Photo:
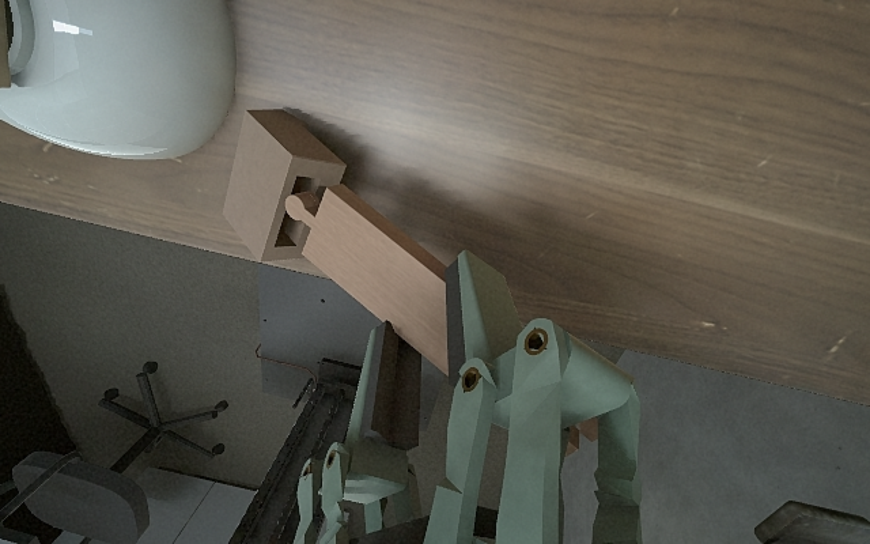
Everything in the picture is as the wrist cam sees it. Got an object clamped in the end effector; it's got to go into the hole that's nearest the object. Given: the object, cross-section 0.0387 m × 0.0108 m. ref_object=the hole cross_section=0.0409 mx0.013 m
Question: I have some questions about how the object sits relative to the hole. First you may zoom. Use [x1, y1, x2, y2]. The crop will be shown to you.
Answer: [230, 40, 580, 390]
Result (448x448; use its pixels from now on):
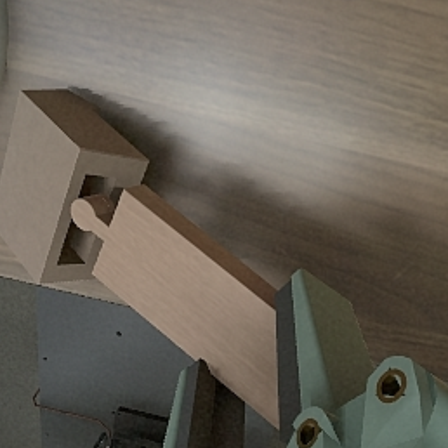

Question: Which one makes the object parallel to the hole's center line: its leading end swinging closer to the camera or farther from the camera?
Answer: farther

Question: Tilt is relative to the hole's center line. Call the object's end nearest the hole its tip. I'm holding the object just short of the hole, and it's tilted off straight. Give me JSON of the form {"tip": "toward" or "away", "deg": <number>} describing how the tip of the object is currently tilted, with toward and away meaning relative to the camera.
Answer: {"tip": "toward", "deg": 16}

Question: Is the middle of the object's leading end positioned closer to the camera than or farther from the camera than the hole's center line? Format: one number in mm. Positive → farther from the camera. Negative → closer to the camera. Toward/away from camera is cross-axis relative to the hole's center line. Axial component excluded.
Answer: -11.2

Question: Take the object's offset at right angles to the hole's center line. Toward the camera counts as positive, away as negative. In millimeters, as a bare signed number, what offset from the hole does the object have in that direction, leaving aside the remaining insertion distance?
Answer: 11.2

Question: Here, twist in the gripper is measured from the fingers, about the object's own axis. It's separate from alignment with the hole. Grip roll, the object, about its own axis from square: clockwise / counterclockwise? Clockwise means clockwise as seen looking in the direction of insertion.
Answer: counterclockwise

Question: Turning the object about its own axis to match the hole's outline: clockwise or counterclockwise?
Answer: clockwise

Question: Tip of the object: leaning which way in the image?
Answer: Left

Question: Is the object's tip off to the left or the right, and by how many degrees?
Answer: The left, 7°

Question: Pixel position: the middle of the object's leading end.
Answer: (82, 202)

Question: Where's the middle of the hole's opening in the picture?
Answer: (85, 222)

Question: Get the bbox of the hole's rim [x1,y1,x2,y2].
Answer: [56, 174, 116, 265]

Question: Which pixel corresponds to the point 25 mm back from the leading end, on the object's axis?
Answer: (133, 244)

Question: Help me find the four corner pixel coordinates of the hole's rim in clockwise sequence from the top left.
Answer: (85, 174), (116, 178), (85, 263), (56, 265)

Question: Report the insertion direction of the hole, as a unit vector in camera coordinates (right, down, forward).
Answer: [-0.67, -0.63, 0.38]

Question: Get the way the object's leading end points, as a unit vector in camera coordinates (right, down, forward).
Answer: [-0.78, -0.62, 0.10]

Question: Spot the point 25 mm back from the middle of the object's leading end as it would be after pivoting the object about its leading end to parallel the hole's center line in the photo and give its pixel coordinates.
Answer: (119, 242)

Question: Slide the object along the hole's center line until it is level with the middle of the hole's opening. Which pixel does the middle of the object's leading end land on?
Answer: (78, 198)
